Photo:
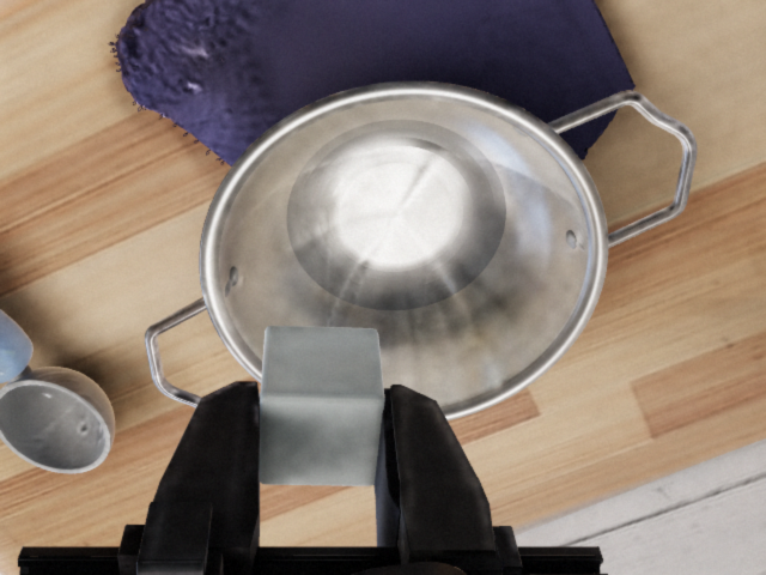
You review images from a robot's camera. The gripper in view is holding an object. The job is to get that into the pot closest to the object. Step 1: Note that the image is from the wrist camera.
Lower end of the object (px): (319,368)
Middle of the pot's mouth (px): (407,277)
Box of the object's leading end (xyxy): [263, 322, 378, 411]
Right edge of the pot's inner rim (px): (594,259)
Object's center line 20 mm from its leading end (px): (320,430)
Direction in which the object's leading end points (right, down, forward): [-0.06, -0.55, 0.83]
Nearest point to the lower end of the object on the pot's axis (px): (417,338)
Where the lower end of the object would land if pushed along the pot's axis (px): (318,305)
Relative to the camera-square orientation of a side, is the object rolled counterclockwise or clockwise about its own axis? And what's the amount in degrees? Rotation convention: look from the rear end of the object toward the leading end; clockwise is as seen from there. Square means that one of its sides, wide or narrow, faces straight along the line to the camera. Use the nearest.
Clockwise, 3°
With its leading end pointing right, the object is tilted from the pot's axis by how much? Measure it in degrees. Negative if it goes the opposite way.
0
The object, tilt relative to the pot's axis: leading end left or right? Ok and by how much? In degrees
0°
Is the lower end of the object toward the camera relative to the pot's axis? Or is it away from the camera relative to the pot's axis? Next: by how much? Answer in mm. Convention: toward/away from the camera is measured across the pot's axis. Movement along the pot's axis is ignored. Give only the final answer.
Away, 6 mm
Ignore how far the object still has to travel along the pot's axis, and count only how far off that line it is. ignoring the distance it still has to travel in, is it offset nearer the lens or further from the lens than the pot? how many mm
further from the lens, 6 mm
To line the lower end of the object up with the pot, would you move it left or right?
Right
